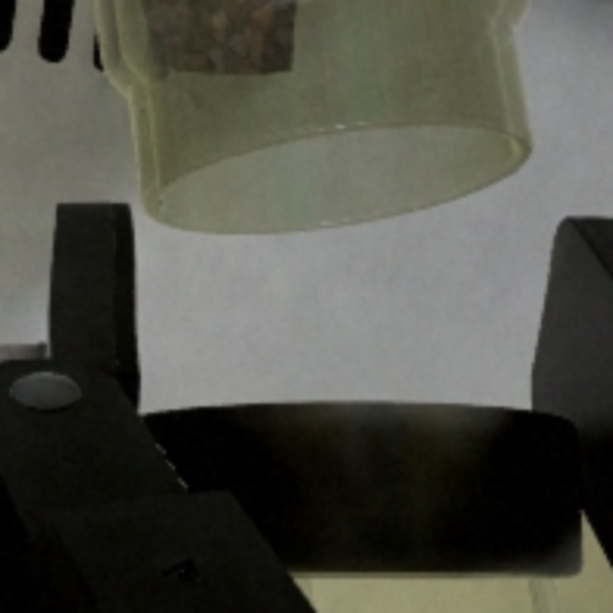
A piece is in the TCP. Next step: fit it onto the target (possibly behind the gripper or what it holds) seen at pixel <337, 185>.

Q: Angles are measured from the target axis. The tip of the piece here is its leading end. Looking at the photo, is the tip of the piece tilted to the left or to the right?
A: To the right.
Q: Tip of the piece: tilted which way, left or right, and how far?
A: 7° to the right
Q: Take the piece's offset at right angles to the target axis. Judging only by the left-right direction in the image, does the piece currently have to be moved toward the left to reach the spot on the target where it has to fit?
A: No
